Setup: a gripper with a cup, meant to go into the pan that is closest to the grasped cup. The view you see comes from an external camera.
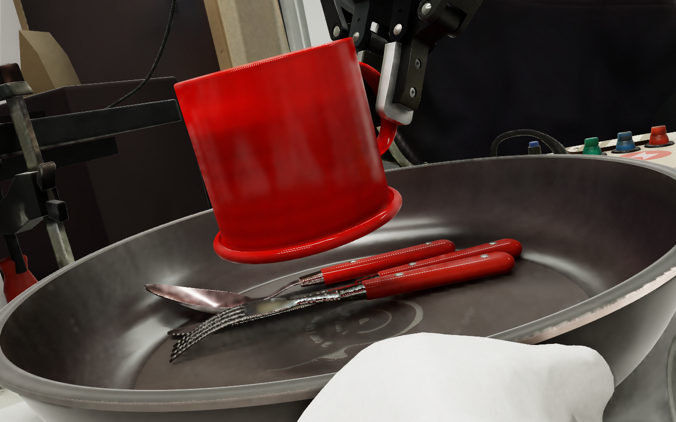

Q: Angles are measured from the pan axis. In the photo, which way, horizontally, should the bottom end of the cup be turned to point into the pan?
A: Left
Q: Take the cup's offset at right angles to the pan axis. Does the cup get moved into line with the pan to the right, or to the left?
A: right
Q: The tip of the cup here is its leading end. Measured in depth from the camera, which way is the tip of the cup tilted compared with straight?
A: Away from the camera
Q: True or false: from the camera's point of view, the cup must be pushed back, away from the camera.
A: True
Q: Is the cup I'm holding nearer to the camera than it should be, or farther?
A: It's nearer than it should be.
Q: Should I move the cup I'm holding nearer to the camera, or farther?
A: I should move it farther.
